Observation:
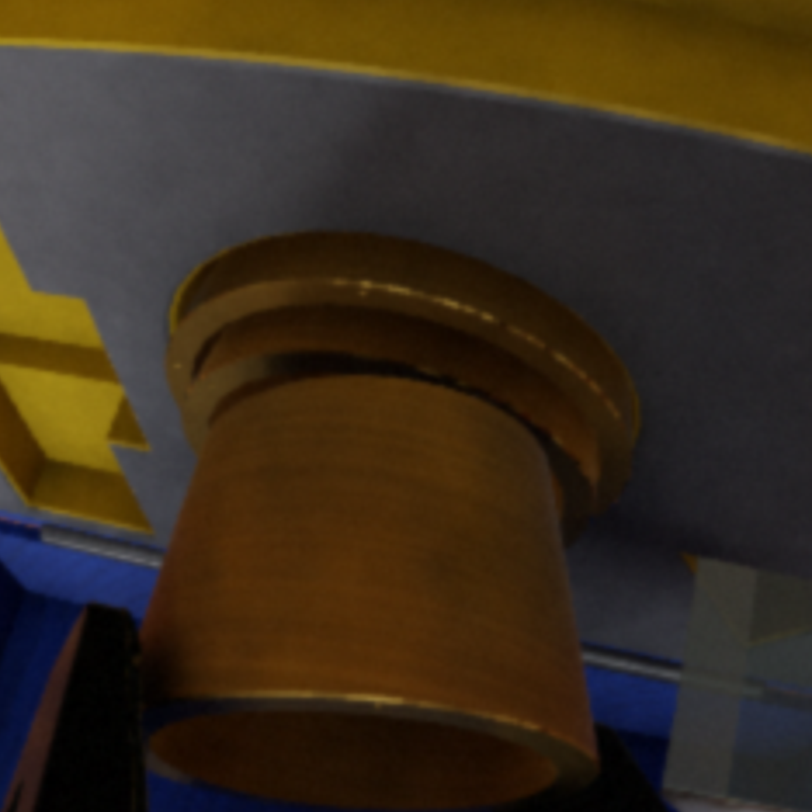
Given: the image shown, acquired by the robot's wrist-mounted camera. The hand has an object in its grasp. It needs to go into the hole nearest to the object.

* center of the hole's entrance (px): (383, 477)
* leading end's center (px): (375, 468)
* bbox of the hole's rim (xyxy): [209, 372, 561, 558]
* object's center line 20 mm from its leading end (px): (360, 660)
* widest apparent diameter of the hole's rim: 362 px
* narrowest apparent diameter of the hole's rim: 163 px
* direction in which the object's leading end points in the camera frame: [0.09, -0.90, 0.43]
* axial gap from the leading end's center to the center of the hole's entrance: 9.2 mm
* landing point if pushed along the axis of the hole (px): (396, 391)
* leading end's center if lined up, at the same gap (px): (364, 546)

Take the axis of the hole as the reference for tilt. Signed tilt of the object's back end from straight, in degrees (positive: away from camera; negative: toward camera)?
-3°

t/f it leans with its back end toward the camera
true

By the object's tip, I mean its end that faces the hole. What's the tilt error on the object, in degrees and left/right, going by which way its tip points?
10° left

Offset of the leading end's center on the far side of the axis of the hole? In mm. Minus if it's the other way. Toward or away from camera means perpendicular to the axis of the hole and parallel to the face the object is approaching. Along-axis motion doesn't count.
-20.0
